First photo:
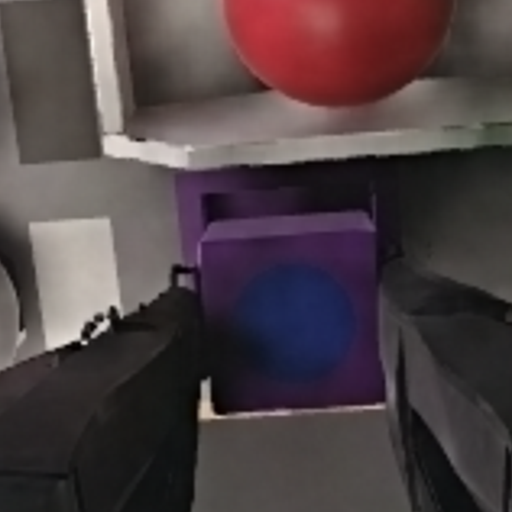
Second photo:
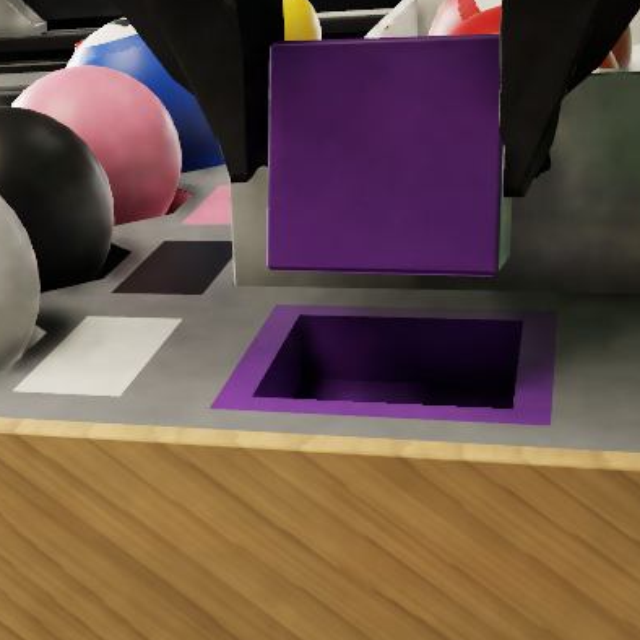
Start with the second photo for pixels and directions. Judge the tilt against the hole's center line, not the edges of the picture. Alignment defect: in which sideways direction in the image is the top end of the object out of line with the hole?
Right

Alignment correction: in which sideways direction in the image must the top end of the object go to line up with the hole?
Left

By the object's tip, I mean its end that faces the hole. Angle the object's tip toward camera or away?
away

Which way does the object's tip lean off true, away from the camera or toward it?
Toward

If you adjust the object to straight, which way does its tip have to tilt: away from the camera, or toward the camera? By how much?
Away from the camera, 12.9 degrees
